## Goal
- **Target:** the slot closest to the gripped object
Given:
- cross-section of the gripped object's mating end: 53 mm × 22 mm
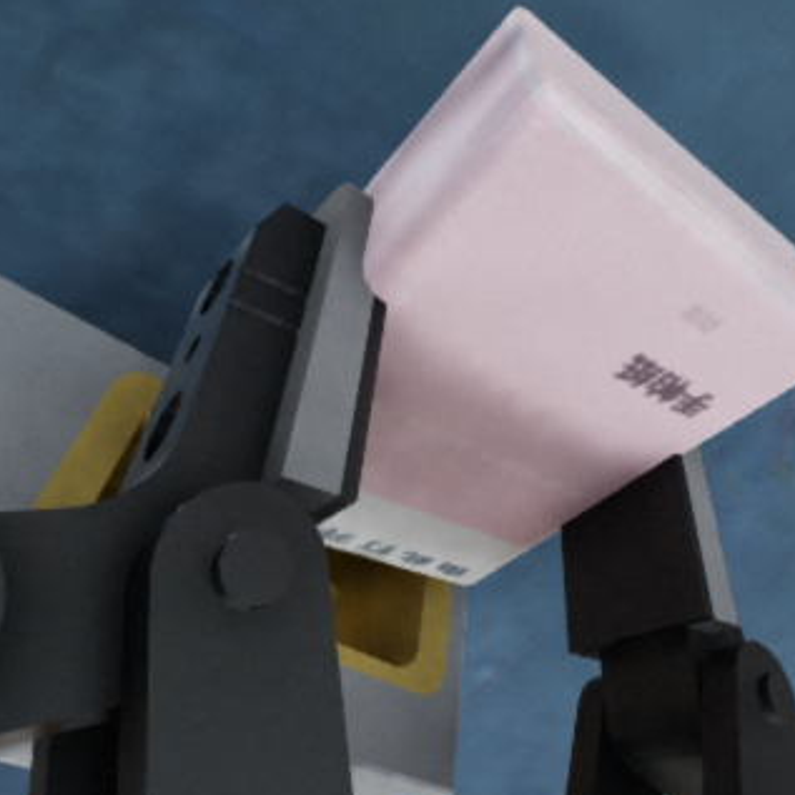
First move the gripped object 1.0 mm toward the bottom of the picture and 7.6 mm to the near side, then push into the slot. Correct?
No. Tilt the gripped object's back end 4° toward the bottom of the picture, pivoting on its leading end. Turn it 7° clockwise, as seen from its back end. Then make that move, and slide it straight in.
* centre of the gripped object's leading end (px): (341, 493)
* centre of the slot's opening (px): (288, 537)
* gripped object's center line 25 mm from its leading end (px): (435, 412)
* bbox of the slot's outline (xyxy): [74, 393, 431, 674]
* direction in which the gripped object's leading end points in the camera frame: [-0.65, 0.61, 0.46]
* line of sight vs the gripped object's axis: 42°
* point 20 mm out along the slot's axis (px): (365, 484)
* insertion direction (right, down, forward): [-0.70, 0.55, 0.47]
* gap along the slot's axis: 6.5 mm
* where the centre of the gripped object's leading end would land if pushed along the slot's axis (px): (318, 508)
